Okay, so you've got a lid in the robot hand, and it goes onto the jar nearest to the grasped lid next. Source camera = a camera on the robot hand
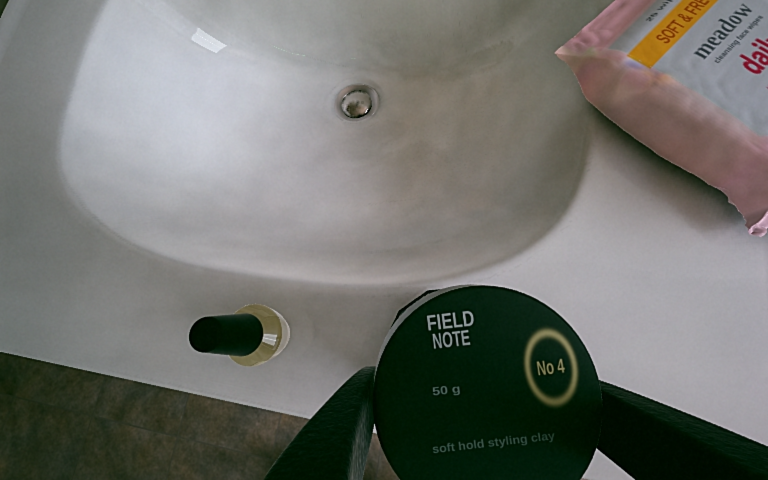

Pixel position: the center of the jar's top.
[453, 358]
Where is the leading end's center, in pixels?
[472, 383]
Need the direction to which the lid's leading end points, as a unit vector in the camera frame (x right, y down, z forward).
[0.00, 0.11, 0.99]
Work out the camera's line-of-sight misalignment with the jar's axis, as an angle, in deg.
6°
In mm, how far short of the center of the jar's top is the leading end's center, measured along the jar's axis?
Can't tell exactly when looking along the axis: probably 27 to 45 mm. A look from the side would help.
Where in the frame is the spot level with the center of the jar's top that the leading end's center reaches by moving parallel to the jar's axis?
[464, 372]
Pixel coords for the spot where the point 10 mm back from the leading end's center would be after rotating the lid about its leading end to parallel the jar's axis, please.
[476, 387]
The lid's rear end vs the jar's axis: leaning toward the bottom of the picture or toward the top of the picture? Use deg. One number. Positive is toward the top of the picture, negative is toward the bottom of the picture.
-8
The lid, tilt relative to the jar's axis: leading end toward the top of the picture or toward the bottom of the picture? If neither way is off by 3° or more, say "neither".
Up
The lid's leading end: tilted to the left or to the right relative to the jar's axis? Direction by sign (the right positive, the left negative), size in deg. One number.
-7
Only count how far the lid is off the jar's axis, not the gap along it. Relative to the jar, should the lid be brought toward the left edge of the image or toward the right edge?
It should be brought toward the left edge.
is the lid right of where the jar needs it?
yes
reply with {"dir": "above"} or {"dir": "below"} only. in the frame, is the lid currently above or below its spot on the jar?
{"dir": "below"}
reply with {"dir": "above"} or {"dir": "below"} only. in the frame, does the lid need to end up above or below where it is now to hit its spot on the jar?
{"dir": "above"}
